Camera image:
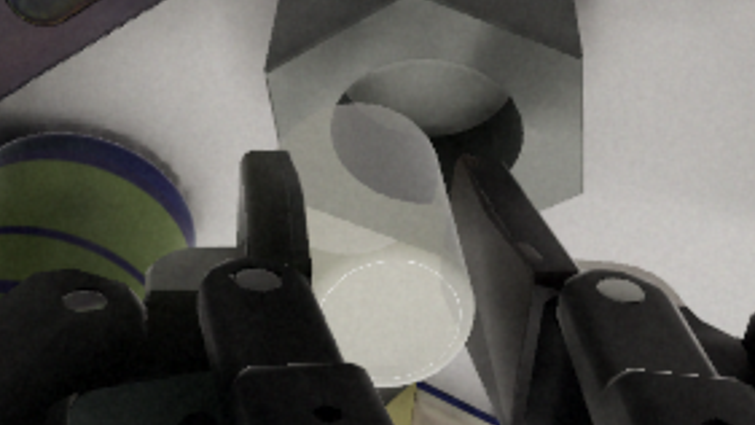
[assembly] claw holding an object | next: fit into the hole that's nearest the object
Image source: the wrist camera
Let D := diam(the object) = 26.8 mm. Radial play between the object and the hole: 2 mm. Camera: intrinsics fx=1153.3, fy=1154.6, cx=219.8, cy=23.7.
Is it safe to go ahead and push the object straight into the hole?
No. Tilt the object's rear end 11 degrees left and 14 degrees away from the camera, pivoting on its leading end. Move the object 11.0 mm right. Then push it straight in.
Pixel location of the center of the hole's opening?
(425, 135)
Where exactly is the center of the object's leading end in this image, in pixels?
(352, 180)
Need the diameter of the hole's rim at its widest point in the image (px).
193
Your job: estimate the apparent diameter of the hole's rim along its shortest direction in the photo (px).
144
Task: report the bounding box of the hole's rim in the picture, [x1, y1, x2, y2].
[330, 59, 523, 203]
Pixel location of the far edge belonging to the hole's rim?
(420, 203)
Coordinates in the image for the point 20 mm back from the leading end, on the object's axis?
(372, 252)
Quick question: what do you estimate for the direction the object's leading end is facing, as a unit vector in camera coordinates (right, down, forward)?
[-0.03, -0.38, 0.93]
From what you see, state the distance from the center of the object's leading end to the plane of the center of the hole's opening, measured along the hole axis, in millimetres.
12.0
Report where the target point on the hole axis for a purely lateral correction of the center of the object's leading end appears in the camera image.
(424, 186)
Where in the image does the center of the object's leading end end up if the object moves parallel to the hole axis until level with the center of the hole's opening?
(357, 130)
